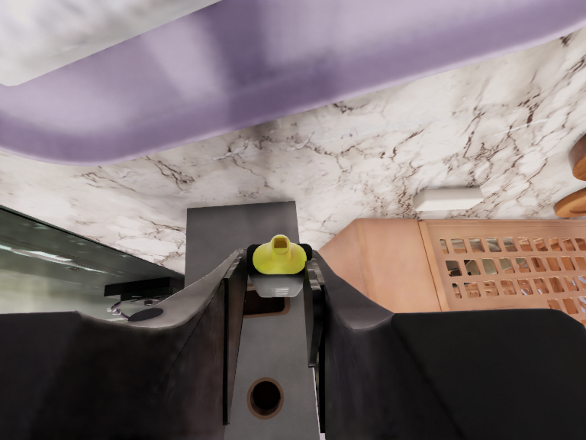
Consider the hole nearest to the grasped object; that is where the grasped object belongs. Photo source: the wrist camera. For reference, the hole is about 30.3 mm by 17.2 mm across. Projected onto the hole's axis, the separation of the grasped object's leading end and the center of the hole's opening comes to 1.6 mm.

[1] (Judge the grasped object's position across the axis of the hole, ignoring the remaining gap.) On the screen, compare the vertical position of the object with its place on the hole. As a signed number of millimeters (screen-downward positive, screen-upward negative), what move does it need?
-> +7.1 mm
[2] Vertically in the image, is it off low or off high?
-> High
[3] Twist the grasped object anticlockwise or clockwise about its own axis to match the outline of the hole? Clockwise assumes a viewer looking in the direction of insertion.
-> anticlockwise
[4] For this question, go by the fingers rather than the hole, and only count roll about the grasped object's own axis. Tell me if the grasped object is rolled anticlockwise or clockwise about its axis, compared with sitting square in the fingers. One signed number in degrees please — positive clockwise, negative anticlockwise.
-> -1
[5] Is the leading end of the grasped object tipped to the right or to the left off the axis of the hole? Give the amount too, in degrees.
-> left, 1°
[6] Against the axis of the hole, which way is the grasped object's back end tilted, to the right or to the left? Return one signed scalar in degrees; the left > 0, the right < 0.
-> -1
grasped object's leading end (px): (278, 287)
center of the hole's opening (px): (260, 299)
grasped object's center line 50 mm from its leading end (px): (279, 270)
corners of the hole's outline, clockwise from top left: (235, 287), (283, 283), (285, 311), (236, 316)
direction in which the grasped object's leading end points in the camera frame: [-0.05, 0.37, 0.93]
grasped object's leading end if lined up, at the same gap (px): (260, 299)
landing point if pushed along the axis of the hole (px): (278, 288)
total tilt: 1°
